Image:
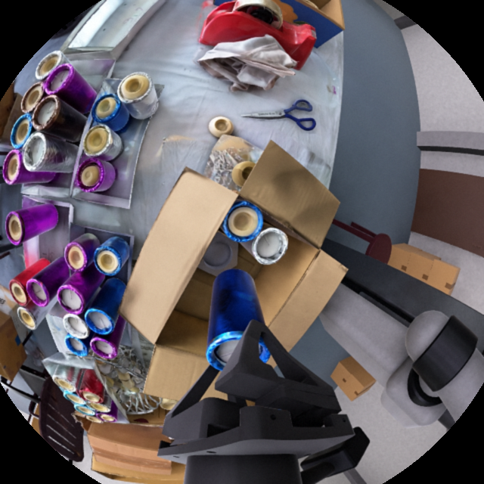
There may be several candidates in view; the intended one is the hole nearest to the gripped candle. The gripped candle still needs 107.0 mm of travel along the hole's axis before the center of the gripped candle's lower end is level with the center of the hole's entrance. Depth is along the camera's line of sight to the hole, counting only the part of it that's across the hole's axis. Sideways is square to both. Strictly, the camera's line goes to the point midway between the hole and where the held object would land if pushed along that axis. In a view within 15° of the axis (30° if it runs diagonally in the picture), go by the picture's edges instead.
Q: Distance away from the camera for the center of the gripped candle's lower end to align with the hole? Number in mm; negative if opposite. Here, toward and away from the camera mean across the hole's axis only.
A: -2.0
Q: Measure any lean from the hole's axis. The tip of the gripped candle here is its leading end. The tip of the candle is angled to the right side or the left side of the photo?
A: It is angled to the right side.
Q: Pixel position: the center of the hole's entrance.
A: (217, 255)
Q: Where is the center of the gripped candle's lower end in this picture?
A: (233, 286)
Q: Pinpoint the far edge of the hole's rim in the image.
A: (224, 267)
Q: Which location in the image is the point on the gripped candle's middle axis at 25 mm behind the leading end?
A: (234, 298)
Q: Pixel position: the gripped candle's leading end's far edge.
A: (241, 301)
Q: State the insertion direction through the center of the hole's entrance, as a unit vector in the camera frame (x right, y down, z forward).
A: [-0.30, -0.28, 0.91]
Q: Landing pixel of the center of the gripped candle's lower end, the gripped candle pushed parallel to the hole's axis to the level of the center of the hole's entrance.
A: (217, 256)
